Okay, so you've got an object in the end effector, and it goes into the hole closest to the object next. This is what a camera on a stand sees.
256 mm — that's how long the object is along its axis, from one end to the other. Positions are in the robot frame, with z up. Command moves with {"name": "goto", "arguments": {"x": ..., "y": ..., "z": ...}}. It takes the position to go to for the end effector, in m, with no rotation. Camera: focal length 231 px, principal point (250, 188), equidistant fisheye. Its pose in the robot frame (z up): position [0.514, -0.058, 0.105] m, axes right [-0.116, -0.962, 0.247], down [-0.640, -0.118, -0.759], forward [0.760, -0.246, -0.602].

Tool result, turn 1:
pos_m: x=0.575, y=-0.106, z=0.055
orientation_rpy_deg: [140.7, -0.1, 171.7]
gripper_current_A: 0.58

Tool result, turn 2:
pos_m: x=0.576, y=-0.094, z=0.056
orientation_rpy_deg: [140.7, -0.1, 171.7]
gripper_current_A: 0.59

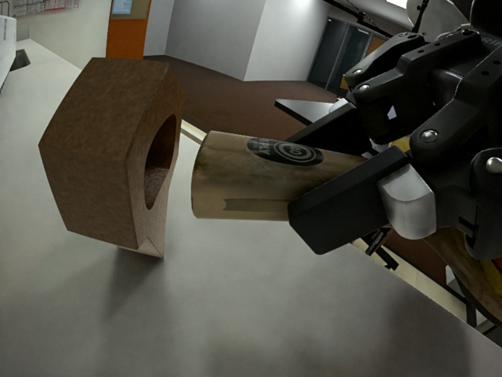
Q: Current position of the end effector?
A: x=0.576, y=-0.094, z=0.056

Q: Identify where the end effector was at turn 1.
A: x=0.575, y=-0.106, z=0.055
